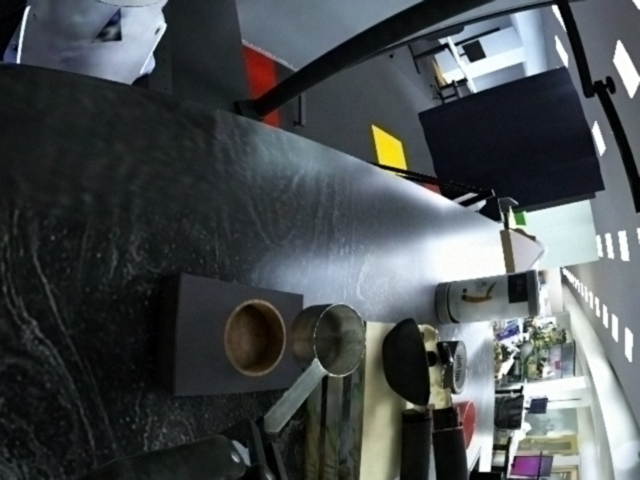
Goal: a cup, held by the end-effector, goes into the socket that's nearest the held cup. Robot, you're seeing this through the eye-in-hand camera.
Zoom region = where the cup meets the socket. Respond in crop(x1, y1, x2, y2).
crop(170, 220, 390, 440)
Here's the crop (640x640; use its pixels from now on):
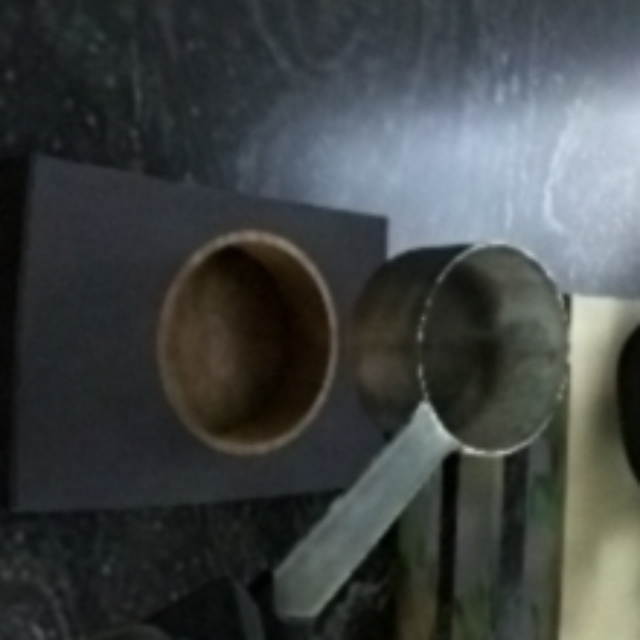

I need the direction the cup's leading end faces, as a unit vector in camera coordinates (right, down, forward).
[-0.67, 0.21, 0.72]

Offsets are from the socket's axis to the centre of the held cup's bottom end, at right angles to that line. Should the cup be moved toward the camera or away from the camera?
toward the camera

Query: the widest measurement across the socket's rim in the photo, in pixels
204

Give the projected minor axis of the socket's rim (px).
164

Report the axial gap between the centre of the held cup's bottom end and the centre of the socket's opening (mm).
30

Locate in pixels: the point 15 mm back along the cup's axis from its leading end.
(468, 348)

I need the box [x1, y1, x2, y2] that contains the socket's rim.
[166, 240, 331, 444]

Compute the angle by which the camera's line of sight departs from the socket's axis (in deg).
37

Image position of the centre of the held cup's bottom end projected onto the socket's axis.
(346, 351)

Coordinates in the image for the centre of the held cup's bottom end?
(419, 346)

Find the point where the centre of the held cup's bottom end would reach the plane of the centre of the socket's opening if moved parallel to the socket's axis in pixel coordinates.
(326, 340)

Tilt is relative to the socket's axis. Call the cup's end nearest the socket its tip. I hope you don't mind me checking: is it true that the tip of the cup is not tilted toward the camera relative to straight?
Yes

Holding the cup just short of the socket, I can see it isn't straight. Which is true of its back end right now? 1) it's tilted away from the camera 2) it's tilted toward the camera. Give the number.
2

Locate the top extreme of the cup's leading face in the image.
(424, 252)

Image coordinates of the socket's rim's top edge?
(262, 241)

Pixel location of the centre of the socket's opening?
(254, 343)
